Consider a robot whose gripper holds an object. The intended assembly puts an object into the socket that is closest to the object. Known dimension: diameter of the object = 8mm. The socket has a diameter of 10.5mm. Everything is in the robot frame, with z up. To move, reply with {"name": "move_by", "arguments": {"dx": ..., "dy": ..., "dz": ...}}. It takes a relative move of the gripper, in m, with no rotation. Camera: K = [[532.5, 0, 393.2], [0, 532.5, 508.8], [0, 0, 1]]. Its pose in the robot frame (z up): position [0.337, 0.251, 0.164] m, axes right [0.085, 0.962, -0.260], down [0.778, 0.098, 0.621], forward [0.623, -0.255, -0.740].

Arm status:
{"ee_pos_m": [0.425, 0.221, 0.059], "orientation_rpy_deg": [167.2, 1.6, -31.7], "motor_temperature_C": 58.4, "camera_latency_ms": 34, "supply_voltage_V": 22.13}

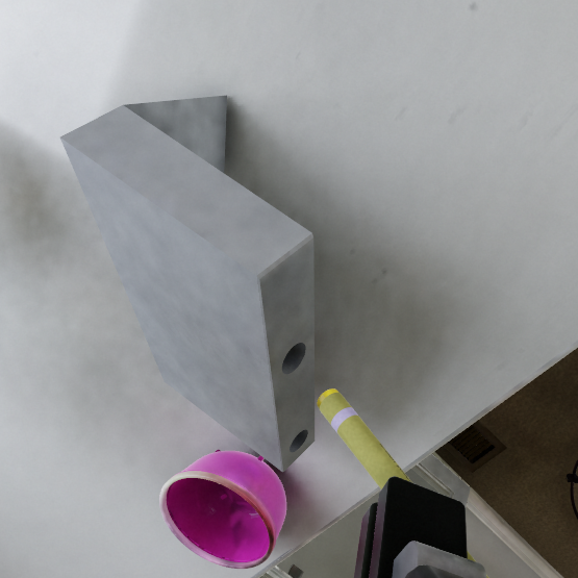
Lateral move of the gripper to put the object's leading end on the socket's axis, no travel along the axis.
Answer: {"name": "move_by", "arguments": {"dx": -0.004, "dy": 0.002, "dz": 0.000}}
